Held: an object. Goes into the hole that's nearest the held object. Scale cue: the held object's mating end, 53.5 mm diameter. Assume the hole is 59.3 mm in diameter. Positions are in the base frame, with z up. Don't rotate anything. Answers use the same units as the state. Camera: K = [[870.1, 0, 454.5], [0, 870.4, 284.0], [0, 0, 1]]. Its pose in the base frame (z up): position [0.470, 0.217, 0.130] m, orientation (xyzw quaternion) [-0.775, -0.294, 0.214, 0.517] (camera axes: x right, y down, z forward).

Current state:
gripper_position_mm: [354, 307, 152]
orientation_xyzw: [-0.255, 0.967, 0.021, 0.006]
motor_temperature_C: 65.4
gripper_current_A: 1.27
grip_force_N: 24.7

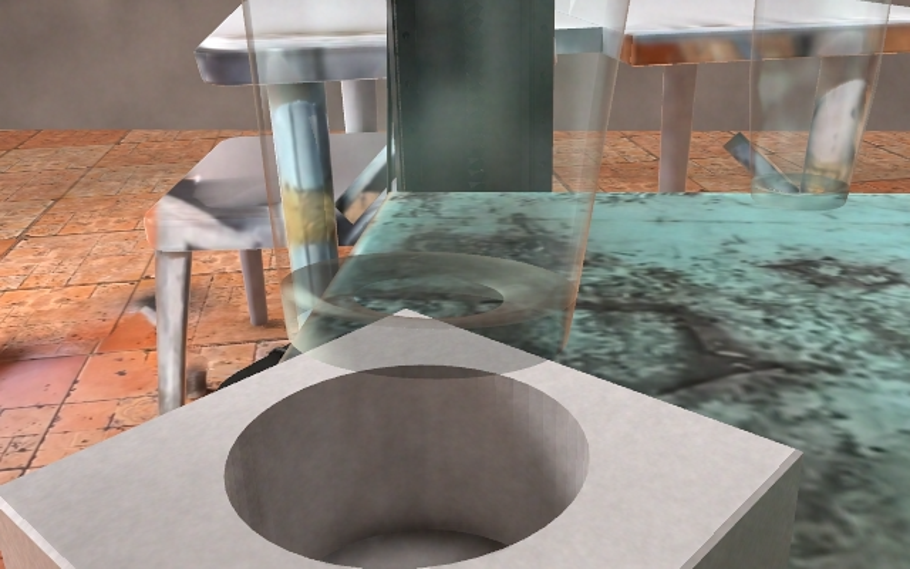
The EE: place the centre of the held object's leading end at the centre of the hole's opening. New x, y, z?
[354, 301, 133]
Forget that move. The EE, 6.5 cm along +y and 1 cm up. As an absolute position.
[354, 372, 162]
